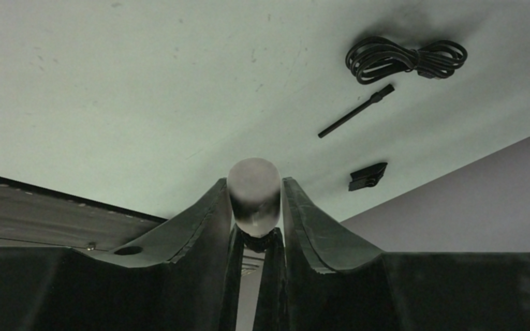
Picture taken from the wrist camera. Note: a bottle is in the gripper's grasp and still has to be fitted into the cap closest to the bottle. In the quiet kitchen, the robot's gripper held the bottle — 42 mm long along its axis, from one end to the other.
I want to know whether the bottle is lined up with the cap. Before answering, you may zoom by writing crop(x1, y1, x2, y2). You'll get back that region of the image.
crop(200, 170, 300, 270)
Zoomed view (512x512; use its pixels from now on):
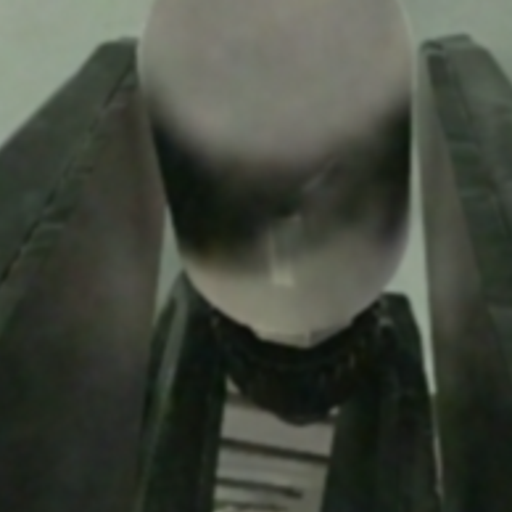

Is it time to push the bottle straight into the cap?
Yes. It's lined up and straight, so slide it straight in.

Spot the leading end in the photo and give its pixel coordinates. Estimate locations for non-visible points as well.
(299, 286)

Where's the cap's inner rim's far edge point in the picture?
(291, 229)

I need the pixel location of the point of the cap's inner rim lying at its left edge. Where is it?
(221, 300)

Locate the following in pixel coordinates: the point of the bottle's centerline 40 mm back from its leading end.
(275, 45)

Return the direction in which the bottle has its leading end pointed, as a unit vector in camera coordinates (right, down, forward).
[0.03, 0.58, 0.81]

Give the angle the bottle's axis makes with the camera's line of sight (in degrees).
25°

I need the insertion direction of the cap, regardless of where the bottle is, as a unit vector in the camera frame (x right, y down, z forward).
[0.01, 0.58, 0.82]

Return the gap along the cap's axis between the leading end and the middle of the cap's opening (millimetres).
2.7 mm

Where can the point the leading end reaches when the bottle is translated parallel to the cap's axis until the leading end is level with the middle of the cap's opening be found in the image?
(299, 299)

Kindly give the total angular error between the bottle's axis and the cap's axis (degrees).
1°
